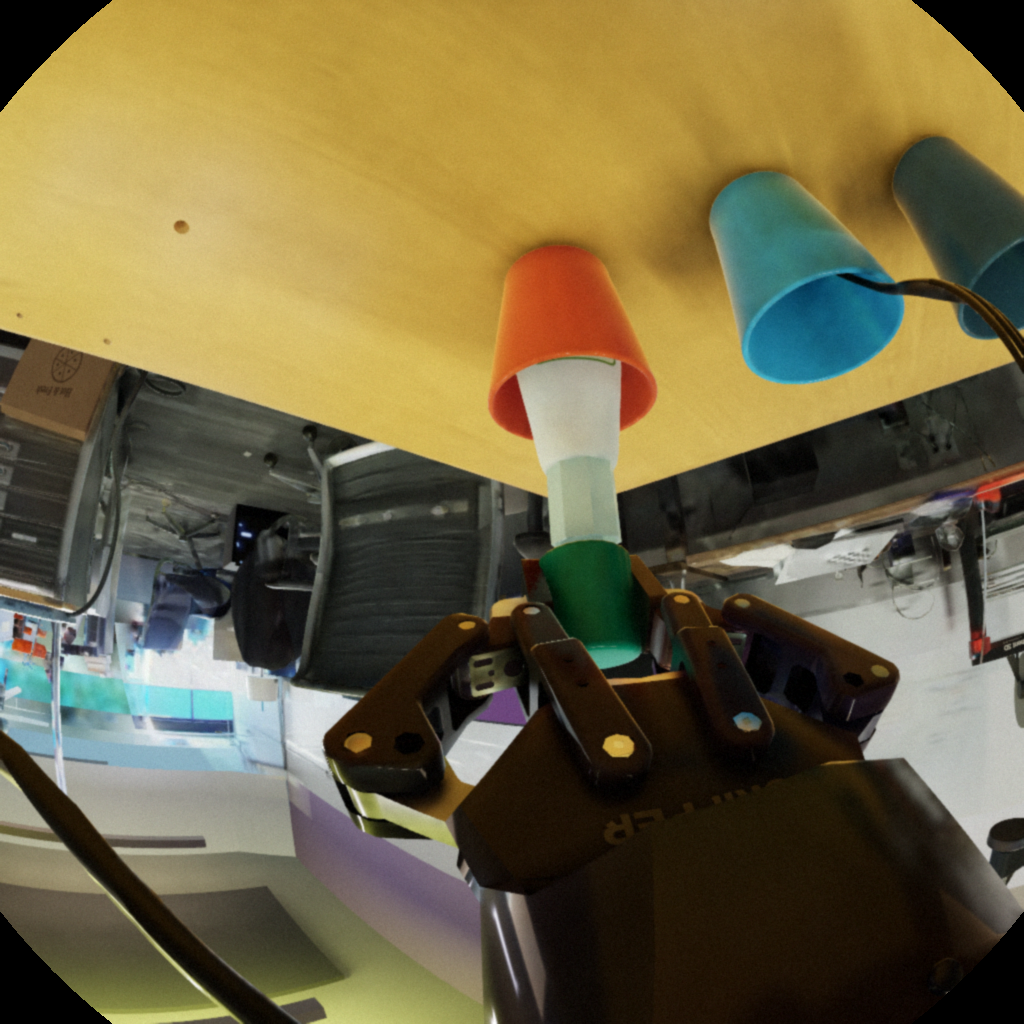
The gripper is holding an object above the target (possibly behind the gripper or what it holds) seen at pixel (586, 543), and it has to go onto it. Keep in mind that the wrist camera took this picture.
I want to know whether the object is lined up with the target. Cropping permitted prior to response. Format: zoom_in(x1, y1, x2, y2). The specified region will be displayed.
zoom_in(510, 470, 710, 670)
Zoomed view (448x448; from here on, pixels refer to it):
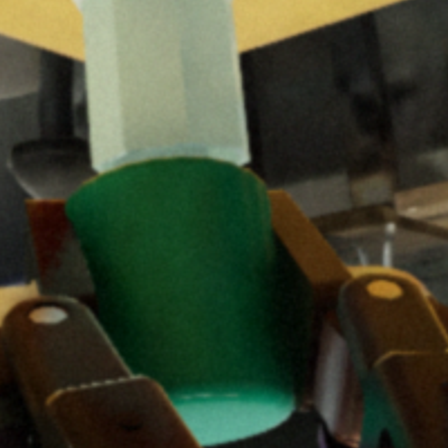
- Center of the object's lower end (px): x=164, y=202
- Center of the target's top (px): x=172, y=164
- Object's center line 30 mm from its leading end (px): x=182, y=376
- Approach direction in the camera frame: [-0.04, -0.95, 0.31]
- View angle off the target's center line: 77 degrees
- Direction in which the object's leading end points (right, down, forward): [-0.02, -0.84, 0.55]
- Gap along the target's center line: 9.5 mm
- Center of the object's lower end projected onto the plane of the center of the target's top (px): x=159, y=147
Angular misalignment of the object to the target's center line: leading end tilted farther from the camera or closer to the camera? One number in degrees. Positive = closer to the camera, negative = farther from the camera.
-15
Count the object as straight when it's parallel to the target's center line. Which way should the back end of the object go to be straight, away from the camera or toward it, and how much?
Away from the camera, 15 degrees.
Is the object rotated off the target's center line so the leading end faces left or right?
Left
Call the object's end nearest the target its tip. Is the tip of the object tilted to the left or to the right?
The tip is tilted to the left.
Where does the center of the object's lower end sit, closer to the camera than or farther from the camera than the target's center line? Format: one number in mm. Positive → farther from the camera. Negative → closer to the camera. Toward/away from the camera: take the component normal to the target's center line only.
-13.3
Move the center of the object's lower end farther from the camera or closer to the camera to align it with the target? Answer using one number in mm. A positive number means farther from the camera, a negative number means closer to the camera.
13.3
